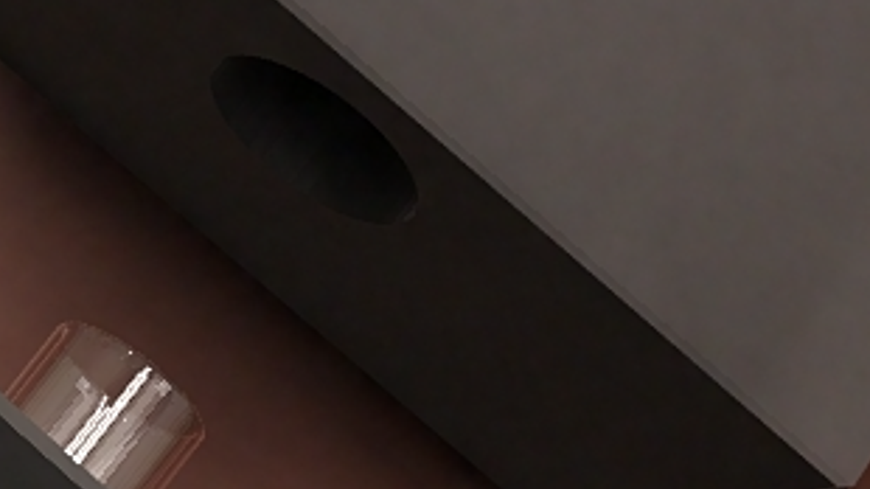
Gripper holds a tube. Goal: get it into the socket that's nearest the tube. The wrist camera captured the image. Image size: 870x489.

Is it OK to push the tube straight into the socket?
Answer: Yes. It's lined up and straight, so guide it straight in.
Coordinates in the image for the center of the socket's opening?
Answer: [312, 141]
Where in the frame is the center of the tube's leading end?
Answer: [131, 381]
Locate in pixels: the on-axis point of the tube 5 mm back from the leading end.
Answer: [85, 439]
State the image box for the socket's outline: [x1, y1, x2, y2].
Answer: [209, 54, 417, 224]
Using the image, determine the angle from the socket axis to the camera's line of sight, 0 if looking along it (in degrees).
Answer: 66 degrees
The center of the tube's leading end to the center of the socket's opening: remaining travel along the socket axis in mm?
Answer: 21.0 mm
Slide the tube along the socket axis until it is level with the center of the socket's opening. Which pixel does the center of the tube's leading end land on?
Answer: [314, 141]
